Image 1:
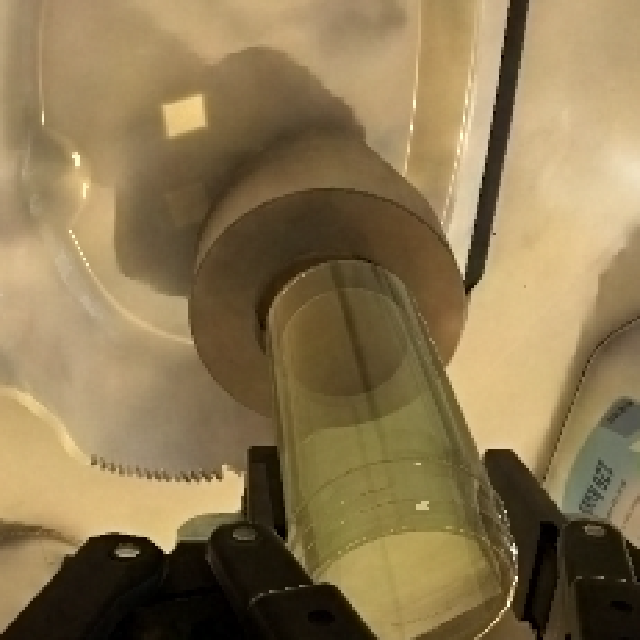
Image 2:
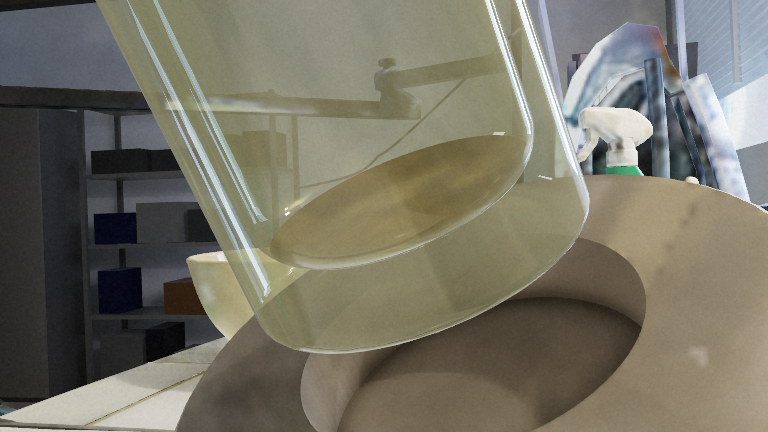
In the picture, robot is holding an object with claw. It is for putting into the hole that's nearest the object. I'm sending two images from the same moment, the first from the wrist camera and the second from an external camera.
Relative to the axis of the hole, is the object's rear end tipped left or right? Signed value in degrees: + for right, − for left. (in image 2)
0

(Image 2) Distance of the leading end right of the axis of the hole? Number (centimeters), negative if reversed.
-0.16

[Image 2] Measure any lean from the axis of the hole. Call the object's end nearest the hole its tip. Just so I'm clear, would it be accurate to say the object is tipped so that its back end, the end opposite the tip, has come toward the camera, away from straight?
No

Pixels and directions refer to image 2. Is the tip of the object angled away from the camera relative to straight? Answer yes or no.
no

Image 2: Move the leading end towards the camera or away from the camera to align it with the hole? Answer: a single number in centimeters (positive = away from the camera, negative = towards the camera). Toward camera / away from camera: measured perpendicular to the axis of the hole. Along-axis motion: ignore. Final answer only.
-0.41

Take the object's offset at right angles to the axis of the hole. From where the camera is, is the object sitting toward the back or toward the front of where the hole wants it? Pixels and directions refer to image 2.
back
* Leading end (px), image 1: (342, 328)
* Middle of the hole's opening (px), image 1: (328, 319)
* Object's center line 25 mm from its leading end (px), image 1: (354, 376)
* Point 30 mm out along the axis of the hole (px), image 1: (334, 377)
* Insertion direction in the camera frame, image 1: [0.06, -0.62, 0.78]
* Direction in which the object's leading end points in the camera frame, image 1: [0.00, -0.59, 0.81]
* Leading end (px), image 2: (422, 258)
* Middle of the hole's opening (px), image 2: (463, 327)
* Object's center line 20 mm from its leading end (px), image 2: (364, 116)
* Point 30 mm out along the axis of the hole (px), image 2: (380, 116)
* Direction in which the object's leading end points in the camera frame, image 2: [0.37, 0.88, 0.31]
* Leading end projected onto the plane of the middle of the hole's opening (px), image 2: (446, 316)
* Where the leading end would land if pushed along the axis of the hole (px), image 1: (340, 311)

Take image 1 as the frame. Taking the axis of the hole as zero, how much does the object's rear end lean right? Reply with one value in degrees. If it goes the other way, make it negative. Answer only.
+4
